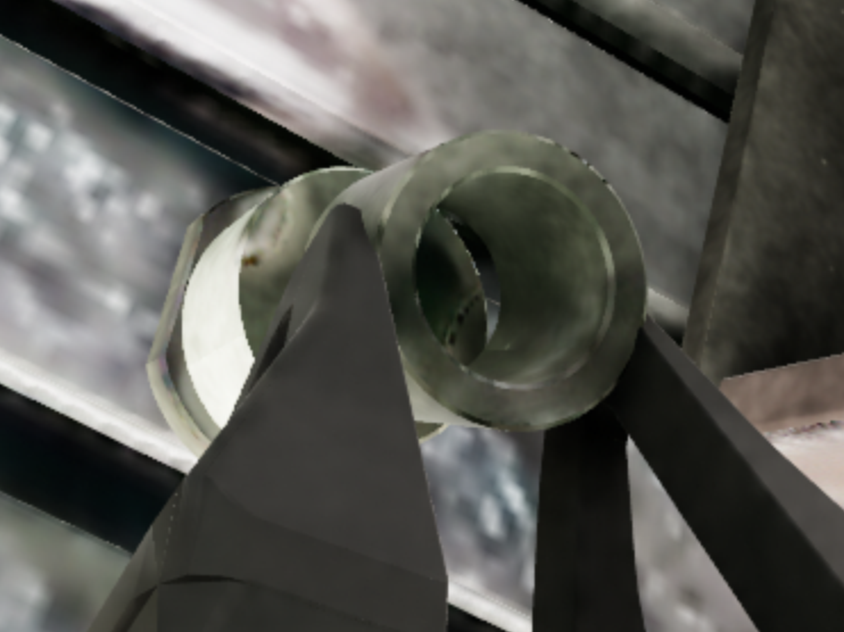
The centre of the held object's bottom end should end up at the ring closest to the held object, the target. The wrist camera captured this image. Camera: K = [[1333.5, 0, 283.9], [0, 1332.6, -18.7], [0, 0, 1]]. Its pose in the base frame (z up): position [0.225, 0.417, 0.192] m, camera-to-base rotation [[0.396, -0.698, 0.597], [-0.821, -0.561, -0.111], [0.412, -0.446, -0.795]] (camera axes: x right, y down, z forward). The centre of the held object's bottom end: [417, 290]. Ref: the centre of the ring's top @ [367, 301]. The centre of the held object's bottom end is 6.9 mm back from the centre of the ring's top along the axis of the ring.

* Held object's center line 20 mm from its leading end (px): [473, 282]
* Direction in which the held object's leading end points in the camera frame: [-0.25, 0.27, 0.93]
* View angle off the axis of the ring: 32°
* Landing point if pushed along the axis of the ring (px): [394, 303]
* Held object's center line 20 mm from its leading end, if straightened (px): [496, 249]

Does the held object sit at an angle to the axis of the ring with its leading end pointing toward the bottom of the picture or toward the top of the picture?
Up

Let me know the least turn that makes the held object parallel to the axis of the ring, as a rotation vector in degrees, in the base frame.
[3, 16, 0]

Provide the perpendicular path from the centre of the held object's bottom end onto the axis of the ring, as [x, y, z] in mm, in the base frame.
[-2.1, 3.8, 0.0]

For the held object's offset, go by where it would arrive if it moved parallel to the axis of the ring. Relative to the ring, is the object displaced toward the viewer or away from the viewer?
Away from the viewer

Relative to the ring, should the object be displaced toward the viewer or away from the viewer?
Toward the viewer

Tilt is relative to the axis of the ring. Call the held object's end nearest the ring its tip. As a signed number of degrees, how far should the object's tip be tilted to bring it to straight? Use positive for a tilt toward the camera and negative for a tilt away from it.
+15°

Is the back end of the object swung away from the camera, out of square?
No

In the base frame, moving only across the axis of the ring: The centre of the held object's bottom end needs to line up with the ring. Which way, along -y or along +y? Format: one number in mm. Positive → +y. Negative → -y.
+3.8

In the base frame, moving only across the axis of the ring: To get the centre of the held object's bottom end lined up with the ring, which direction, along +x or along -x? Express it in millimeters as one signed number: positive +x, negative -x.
-2.1
